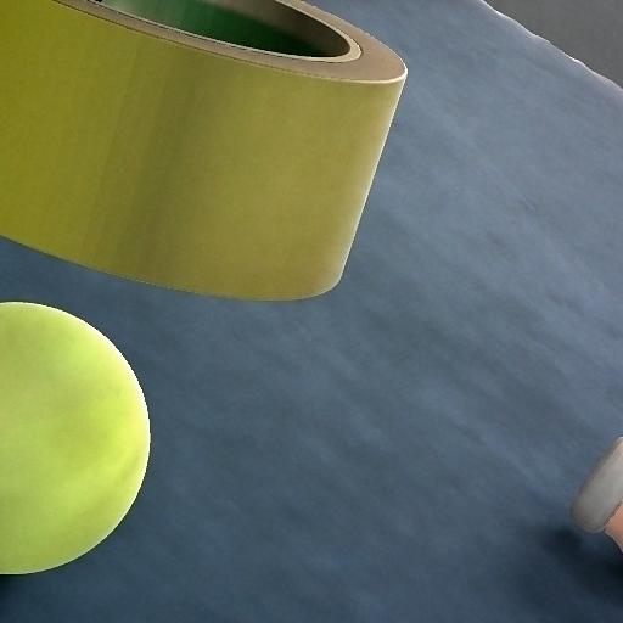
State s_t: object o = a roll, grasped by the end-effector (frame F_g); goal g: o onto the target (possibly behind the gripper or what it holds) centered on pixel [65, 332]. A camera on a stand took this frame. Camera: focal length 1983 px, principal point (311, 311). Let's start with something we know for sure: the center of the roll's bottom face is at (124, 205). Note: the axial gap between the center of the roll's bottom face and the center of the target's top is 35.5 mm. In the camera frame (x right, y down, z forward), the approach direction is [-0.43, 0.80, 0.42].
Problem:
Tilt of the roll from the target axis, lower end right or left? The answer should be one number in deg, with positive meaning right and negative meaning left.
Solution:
+9
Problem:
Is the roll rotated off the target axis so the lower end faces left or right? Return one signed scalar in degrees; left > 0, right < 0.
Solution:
-9
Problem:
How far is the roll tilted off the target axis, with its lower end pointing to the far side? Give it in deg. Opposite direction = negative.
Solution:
-9
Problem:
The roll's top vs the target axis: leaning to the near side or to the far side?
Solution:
far side
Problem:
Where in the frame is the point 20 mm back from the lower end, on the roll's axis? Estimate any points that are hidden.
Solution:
(147, 122)
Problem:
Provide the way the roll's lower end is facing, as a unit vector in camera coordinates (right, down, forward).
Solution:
[-0.29, 0.91, 0.30]
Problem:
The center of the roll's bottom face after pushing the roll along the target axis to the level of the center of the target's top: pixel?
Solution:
(63, 330)
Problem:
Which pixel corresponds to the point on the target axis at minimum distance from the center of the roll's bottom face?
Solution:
(125, 207)
